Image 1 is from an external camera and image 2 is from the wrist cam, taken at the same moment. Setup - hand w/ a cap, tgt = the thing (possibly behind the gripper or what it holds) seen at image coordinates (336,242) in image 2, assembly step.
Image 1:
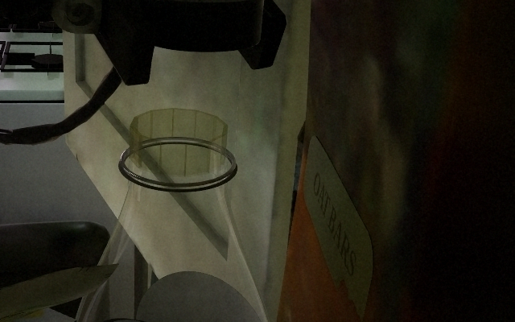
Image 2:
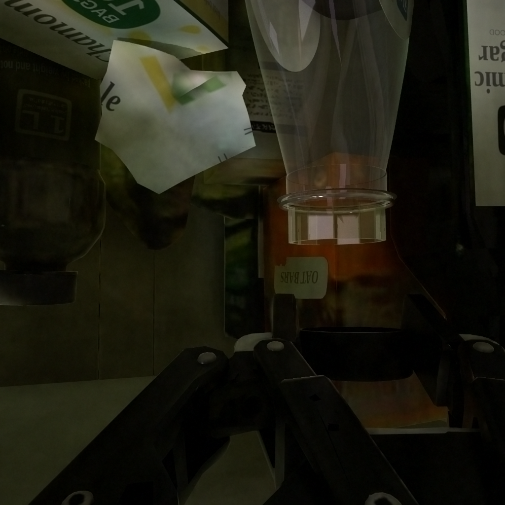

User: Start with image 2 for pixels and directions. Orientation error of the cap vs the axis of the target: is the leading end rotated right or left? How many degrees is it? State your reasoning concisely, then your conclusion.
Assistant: Leading end at (351, 328)
10 mm back along its center line: (352, 357)
If it were straight, that would be at (351, 357)
The difference has a component of 0.8 px right
At about 2.92 px/mm, that's 0.8 / 2.92 = 0.3 mm
Its rear end leans asin(0.3 / 10) = 2° that way, so its leading end points left
So: 2° left
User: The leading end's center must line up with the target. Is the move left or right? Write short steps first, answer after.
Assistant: Leading end at (351, 328), target at (336, 242)
Gap along the axis ≈ 30.2 mm
Pushed straight on, it lands at (350, 242)
Its miss has a component of 14.4 px right
Scale that way ≈ 2.9 px/mm
Offset = 14.4 / 2.9 = 5.0 mm
So: Left
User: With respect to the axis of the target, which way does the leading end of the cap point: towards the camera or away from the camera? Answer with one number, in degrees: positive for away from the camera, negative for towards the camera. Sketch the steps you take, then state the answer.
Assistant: Leading end at (351, 328)
10 mm back along its center line: (352, 357)
If it were straight, that would be at (351, 357)
The difference has a component of 0.3 px towards the camera
At about 0.52 px/mm, that's 0.3 / 0.52 = 0.6 mm
Its rear end leans asin(0.6 / 10) = 3° that way, so its leading end points away from the camera
So: 3
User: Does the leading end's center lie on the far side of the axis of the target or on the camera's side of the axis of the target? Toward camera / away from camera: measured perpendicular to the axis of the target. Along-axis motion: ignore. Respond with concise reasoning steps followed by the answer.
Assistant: Image 2: leading end at (351, 328), target at (336, 242)
Image 1: leading end at (201, 39), target at (179, 125)
Let g be the gap along the axis, d the offset away from image 2's camera, and s the offset to the right in image 2
s ≈ 5.0 mm
In image 2 it looks 30.4 mm out along the axis: 1.0 g + 0.07 d = 30.4
In image 1 it looks 6.2 mm across the axis (right is positive): 0.6 d + 0.8 s = 6.2
Solving: g = 30.1 mm, d = 3.7 mm
So: Far side
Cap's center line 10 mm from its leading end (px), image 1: (202, 8)
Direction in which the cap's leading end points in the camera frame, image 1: [-0.05, 0.93, 0.36]
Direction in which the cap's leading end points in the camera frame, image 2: [-0.02, -0.99, 0.11]
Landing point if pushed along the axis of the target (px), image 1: (197, 125)
